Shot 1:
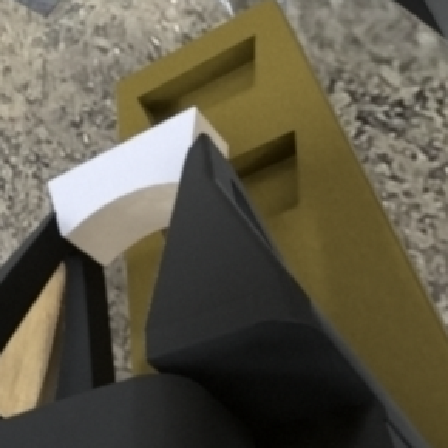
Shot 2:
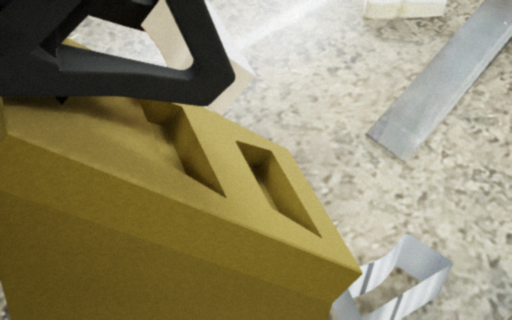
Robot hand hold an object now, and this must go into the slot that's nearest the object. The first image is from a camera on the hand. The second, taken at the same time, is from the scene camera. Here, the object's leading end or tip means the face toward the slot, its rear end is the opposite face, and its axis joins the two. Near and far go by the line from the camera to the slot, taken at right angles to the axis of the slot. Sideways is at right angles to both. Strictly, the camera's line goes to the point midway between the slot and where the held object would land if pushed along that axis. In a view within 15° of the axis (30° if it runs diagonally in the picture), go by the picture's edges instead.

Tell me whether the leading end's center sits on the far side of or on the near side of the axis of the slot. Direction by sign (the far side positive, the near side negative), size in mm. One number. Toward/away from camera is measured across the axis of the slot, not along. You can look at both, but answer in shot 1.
-3
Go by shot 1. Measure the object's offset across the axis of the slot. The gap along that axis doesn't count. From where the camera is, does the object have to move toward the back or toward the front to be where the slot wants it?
back
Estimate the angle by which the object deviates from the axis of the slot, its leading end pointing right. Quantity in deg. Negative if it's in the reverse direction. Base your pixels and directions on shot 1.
1
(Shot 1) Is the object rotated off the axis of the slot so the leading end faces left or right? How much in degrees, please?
1° right
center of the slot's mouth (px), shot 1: (224, 196)
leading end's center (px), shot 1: (156, 210)
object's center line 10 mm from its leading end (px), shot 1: (136, 191)
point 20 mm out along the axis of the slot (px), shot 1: (191, 160)
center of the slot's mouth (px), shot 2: (176, 137)
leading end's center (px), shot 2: (177, 64)
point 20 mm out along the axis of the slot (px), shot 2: (212, 95)
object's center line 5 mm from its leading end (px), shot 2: (186, 53)
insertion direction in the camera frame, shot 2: [-0.64, 0.70, 0.32]
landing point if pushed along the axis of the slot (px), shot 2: (144, 104)
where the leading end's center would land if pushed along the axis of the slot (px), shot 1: (191, 242)
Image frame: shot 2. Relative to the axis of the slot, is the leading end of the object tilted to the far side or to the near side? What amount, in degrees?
0°
